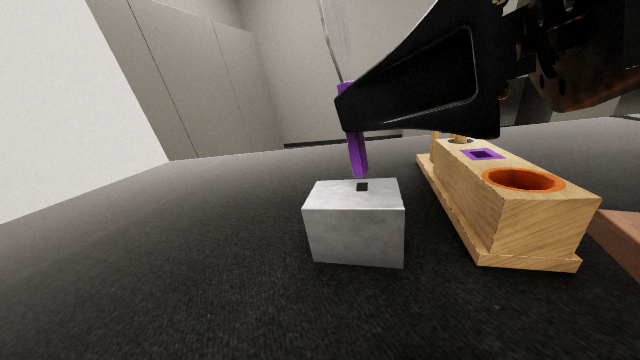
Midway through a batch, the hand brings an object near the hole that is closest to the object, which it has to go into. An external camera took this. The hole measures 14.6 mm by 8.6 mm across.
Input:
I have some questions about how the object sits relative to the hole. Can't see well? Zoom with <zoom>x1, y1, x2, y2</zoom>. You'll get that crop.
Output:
<zoom>320, 120, 420, 220</zoom>
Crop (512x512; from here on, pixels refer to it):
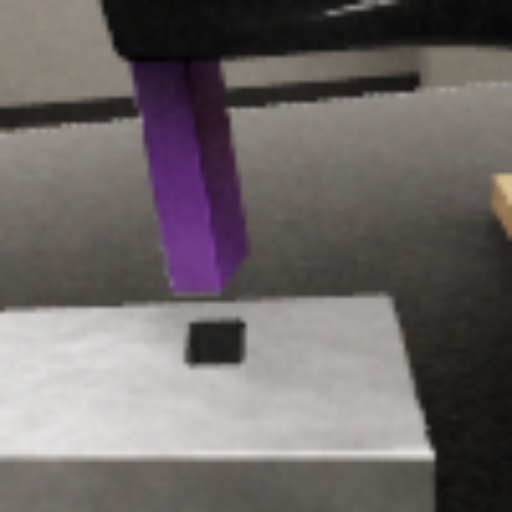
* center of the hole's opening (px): [214, 342]
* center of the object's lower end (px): [211, 275]
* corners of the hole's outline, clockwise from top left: [188, 321], [245, 318], [243, 365], [181, 367]
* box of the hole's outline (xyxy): [181, 318, 245, 367]
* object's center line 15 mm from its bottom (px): [195, 176]
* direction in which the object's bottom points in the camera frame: [0.23, 0.90, 0.36]
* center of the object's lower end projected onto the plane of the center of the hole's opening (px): [216, 341]

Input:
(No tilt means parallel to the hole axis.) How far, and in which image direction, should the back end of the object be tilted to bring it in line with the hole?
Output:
4° to the right

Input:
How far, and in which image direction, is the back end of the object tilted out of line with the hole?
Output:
4° to the left

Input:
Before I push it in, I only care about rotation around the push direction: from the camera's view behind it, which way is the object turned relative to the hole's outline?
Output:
Clockwise

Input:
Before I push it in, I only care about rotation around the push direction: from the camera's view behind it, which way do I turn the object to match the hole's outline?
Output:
Counterclockwise
